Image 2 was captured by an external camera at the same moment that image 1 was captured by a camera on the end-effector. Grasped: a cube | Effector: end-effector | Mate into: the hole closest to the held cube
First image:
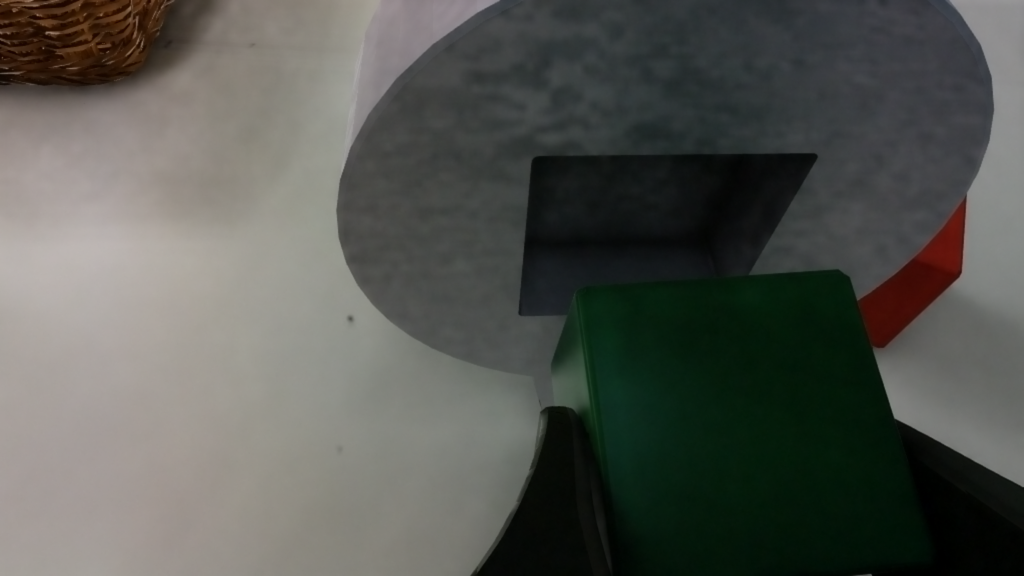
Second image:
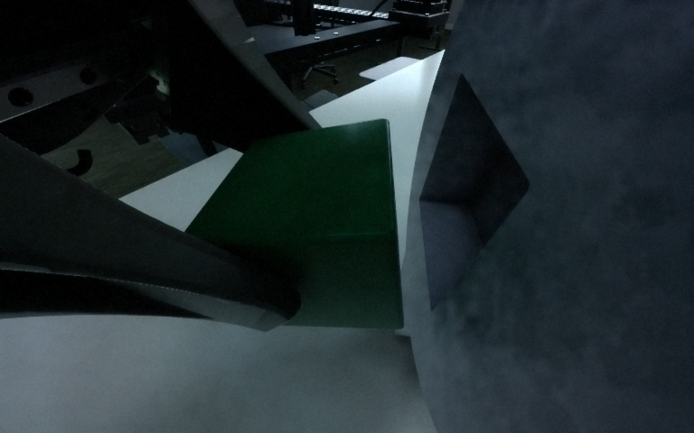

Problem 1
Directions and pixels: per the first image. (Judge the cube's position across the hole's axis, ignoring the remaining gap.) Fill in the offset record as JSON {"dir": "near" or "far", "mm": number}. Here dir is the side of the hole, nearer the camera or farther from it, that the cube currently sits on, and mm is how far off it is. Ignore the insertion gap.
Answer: {"dir": "far", "mm": 10.2}
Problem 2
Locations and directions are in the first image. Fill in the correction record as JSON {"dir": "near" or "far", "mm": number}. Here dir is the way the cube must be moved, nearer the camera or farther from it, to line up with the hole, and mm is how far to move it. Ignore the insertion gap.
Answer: {"dir": "near", "mm": 10.2}
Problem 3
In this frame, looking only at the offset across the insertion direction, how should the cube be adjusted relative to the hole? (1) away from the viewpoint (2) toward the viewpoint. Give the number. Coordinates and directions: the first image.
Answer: 2
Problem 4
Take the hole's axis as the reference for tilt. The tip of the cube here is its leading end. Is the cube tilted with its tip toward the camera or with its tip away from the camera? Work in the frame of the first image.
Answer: It's tilted 12.3° with its tip toward the camera.
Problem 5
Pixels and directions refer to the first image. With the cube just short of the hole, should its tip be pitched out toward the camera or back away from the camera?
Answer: Back away from the camera
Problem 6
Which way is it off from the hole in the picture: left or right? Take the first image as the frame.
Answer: Right
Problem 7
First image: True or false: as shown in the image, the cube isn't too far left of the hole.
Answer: True
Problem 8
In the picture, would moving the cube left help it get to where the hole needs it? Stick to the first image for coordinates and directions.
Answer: Yes
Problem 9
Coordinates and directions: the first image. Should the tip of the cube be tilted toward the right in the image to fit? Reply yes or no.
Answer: no
